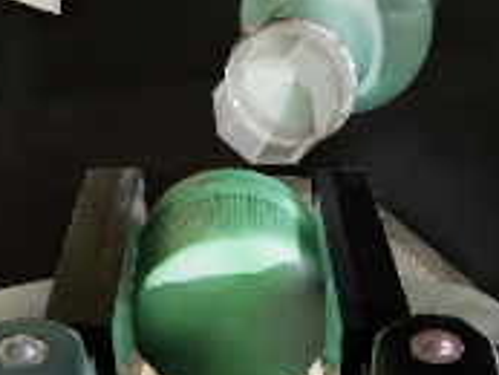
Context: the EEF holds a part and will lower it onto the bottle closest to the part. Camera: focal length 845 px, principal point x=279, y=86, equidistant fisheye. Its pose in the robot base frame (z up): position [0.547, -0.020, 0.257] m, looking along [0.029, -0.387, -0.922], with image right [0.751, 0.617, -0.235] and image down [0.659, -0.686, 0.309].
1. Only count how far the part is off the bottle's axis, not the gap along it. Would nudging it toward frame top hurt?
No
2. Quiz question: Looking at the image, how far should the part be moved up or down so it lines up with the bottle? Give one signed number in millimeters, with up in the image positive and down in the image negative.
+7 mm
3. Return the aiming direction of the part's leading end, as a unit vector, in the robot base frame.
[-0.23, -0.16, -0.96]
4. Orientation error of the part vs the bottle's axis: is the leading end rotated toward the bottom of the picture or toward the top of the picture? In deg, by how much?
Up, 1.6 deg
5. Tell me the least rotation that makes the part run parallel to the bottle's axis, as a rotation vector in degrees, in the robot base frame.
[9, -14, 0]
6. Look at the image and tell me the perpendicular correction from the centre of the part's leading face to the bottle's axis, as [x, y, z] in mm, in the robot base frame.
[-7.2, 2.8, 0.0]
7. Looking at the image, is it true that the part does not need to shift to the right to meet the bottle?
Yes
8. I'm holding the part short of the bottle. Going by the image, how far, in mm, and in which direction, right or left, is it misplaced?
4 mm, right
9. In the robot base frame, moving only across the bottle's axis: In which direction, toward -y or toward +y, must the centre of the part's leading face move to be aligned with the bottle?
+y
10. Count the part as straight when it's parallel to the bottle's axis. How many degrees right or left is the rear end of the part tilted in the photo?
16.3° right.
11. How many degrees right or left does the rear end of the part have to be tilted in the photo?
16.3° left.
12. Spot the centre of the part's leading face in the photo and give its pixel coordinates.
x=230, y=247
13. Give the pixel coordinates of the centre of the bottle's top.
x=267, y=113
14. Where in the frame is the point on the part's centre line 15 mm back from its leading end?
x=230, y=309
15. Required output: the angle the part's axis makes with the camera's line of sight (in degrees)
31.0 deg
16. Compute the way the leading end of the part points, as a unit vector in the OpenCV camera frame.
[-0.05, -0.34, 0.94]
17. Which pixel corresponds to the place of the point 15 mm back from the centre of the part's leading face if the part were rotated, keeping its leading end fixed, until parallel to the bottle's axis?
x=196, y=304
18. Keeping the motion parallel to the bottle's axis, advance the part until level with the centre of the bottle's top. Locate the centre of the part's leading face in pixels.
x=288, y=150
